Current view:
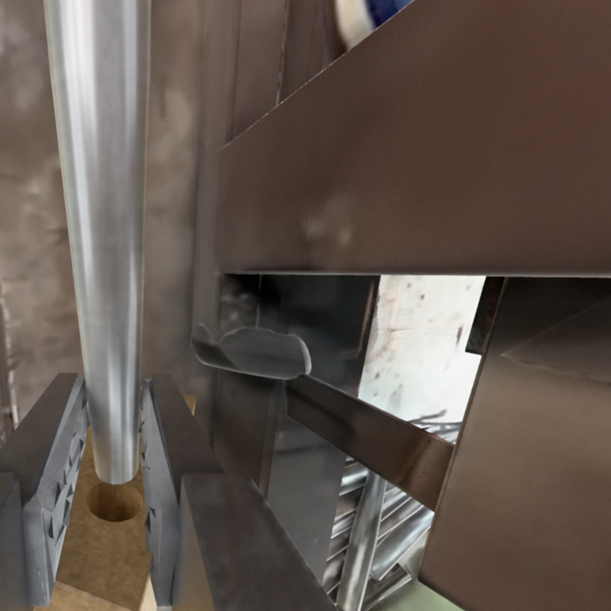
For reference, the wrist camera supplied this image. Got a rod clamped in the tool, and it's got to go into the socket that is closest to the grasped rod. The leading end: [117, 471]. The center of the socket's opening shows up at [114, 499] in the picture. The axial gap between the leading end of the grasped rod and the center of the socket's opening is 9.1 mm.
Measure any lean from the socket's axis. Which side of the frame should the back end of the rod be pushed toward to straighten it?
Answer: Right
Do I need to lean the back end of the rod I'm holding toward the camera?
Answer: No.
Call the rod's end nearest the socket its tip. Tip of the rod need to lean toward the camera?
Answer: Yes
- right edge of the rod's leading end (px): [138, 471]
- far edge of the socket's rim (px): [116, 480]
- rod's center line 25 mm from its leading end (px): [113, 389]
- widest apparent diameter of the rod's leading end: 43 px
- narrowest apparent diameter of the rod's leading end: 33 px
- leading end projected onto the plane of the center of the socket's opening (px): [114, 500]
